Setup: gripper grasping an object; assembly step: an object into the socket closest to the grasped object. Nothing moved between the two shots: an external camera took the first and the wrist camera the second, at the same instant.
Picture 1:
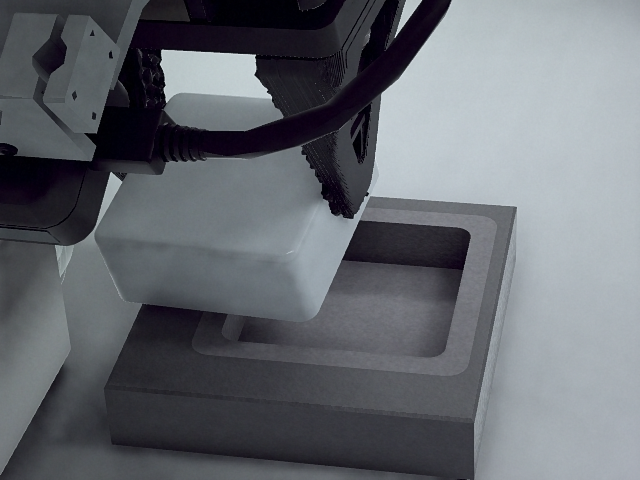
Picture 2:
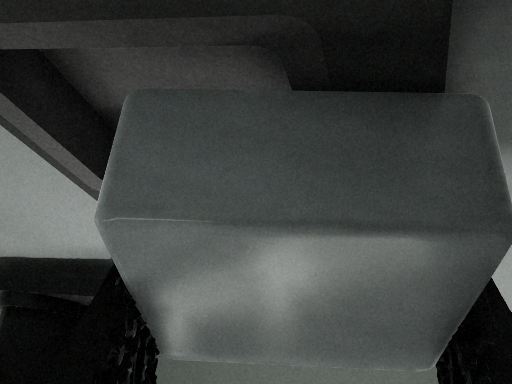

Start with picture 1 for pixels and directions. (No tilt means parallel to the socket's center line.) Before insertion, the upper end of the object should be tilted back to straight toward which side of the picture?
Right
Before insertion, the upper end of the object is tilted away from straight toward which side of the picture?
Left
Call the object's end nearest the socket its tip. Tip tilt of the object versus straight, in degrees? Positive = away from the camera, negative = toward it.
+10°
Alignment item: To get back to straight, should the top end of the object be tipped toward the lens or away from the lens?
The top end should be tipped 10° away from the lens.
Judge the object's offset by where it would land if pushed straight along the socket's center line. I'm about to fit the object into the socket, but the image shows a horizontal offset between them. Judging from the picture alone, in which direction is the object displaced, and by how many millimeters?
Left, 26.4 mm.
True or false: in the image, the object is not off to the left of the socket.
False
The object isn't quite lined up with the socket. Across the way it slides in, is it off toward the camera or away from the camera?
away
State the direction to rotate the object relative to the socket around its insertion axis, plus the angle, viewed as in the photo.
counterclockwise, 10°
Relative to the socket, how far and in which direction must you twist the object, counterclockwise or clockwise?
Twist it 10° counterclockwise.
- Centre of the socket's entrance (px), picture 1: x=350, y=282
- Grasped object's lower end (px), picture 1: x=251, y=232
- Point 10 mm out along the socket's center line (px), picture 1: x=348, y=252
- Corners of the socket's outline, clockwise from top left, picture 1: x=267, y=213, x=472, y=228, x=443, y=359, x=217, y=339
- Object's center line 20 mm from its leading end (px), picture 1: x=232, y=181
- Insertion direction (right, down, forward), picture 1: [0.04, 0.82, 0.57]
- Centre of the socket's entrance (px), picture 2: x=168, y=135
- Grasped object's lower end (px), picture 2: x=299, y=197
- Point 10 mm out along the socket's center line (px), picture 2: x=157, y=178
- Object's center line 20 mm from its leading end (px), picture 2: x=297, y=288
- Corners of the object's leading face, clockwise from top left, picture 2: x=118, y=86, x=497, y=92, x=422, y=272, x=175, y=263
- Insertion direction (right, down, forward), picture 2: [0.16, -0.92, 0.36]
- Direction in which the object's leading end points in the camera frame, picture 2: [0.06, -0.82, 0.57]
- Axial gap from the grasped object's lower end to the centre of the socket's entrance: 9.9 mm
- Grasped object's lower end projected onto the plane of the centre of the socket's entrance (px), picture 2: x=306, y=152
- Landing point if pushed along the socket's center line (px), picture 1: x=253, y=261
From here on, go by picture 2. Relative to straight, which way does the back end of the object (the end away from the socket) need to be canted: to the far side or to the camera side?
Far side
